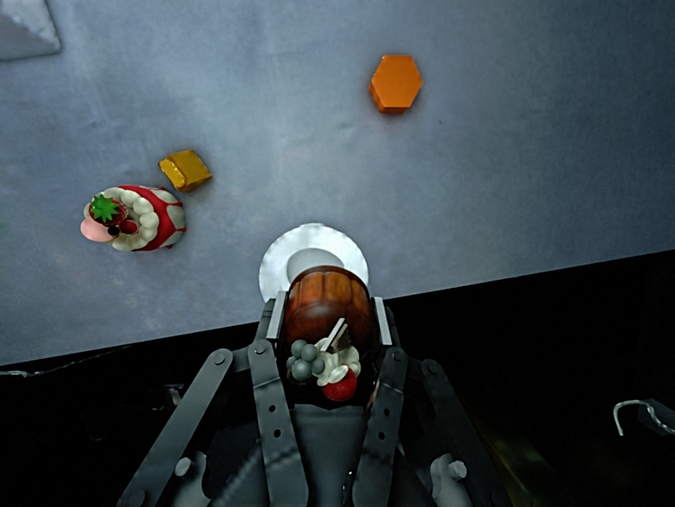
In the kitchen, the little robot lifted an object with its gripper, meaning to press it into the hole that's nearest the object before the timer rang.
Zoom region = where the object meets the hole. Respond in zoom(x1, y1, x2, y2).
zoom(250, 210, 450, 410)
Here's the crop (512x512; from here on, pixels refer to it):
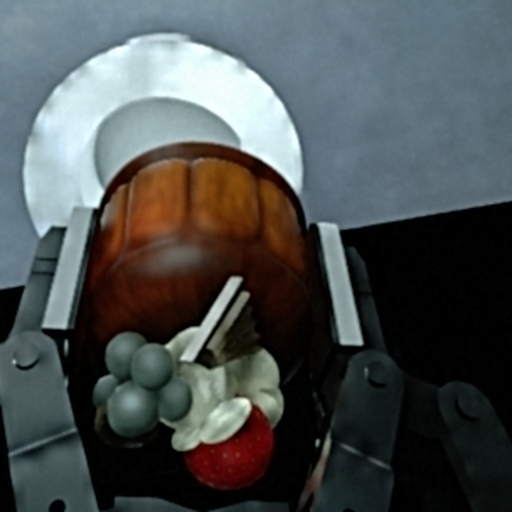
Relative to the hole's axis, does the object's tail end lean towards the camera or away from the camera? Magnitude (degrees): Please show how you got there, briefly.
Leading end at (200,233)
50 mm back along its center line: (194,361)
If it were straight, that would be at (206,321)
The difference has a component of 43.3 px away from the camera
At about 4.12 px/mm, that's 43.3 / 4.12 = 10.5 mm
Its tail end leans asin(10.5 / 50) = 12° that way, so its leading end points towards the camera
So: 12 deg away
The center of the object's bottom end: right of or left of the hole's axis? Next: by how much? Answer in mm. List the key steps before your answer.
Leading end at (200,233), hole at (165,180)
Gap along the axis ≈ 51.0 mm
Pushed straight in, it lands at (196,182)
Its miss has a component of 31.6 px right
Scale that way ≈ 2.59 px/mm
Offset = 31.6 / 2.59 = 12.2 mm
So: 12.2 mm right
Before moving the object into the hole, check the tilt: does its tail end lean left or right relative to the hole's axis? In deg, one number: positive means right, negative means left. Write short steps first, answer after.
Leading end at (200,233)
50 mm back along its center line: (194,361)
If it were straight, that would be at (206,321)
The difference has a component of 10.3 px left
At about 4.5 px/mm, that's 10.3 / 4.5 = 2.3 mm
Its tail end leans asin(2.3 / 50) = 3° that way, so its leading end points right
So: -3
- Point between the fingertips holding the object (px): (203,243)
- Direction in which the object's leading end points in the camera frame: [-0.01, -0.38, 0.92]
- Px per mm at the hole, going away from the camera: 2.5
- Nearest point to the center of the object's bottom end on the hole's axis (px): (160,230)
